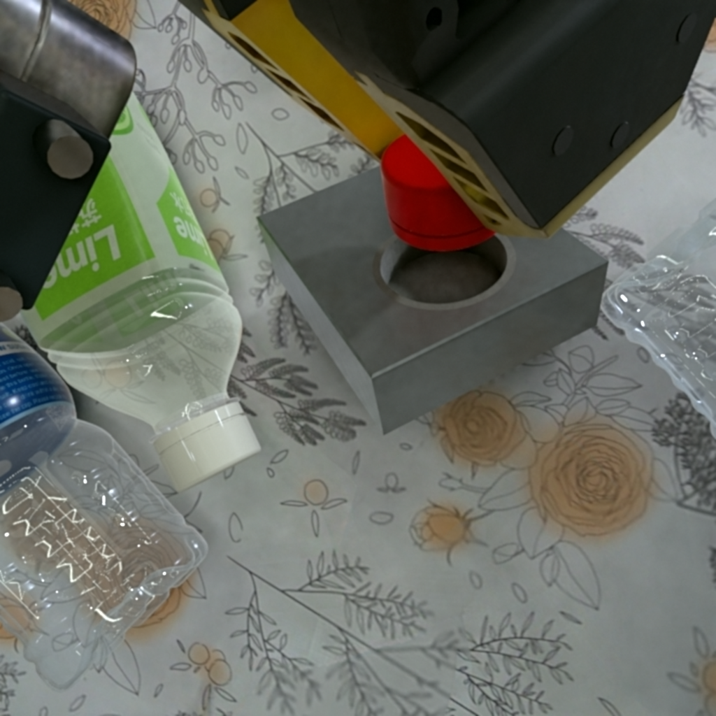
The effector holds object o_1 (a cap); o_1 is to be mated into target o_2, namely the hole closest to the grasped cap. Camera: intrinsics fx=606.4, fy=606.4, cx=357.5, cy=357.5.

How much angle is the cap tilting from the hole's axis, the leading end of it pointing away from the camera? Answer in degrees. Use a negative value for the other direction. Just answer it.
2
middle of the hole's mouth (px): (442, 260)
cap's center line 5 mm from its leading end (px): (447, 194)
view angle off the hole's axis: 50°
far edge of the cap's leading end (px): (446, 176)

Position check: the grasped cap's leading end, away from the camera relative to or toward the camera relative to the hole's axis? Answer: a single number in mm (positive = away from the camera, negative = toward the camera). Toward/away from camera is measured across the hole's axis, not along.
5

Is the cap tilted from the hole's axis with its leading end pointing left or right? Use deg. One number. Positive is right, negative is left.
1
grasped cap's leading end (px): (448, 211)

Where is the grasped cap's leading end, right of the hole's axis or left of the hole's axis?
right
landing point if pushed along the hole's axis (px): (450, 245)
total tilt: 2°
